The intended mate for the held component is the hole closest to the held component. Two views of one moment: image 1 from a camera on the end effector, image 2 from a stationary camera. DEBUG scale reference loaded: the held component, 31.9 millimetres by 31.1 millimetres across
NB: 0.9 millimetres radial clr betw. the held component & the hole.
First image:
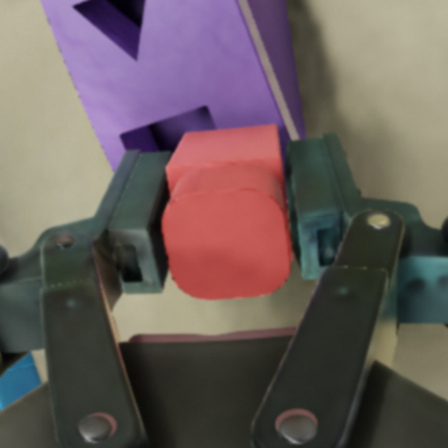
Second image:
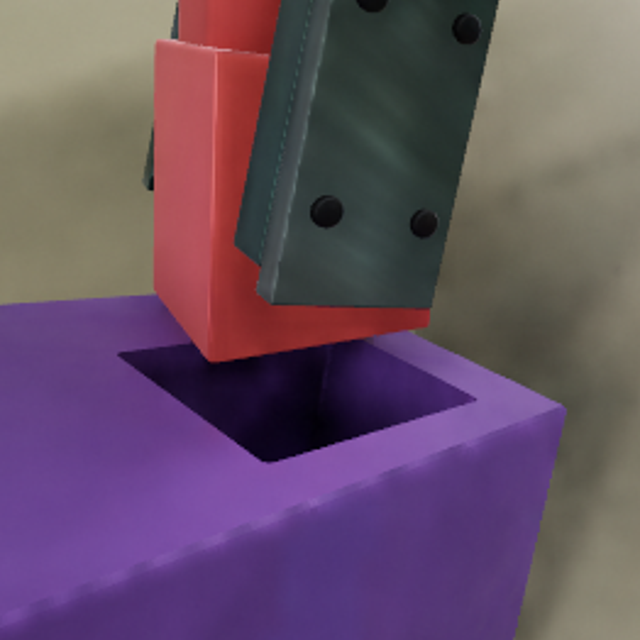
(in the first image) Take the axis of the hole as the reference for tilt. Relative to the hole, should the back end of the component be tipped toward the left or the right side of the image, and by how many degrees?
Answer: Toward the right side, 2 degrees
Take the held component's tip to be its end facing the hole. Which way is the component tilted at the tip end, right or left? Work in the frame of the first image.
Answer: Right
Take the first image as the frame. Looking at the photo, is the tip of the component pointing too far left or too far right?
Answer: It's pointing too far right.
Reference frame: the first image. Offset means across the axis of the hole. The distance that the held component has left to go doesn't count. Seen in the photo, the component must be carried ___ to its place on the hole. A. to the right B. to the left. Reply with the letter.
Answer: B
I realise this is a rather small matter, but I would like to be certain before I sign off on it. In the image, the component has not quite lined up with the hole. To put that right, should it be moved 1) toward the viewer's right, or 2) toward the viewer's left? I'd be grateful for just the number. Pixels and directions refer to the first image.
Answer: 2
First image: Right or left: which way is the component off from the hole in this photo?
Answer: It's off to the right.
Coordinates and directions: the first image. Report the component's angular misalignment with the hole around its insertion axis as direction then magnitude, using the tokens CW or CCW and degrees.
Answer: CW 14
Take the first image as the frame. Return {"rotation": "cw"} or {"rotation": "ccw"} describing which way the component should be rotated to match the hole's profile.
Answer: {"rotation": "ccw"}
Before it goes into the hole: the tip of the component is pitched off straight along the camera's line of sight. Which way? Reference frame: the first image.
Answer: Away from the lens
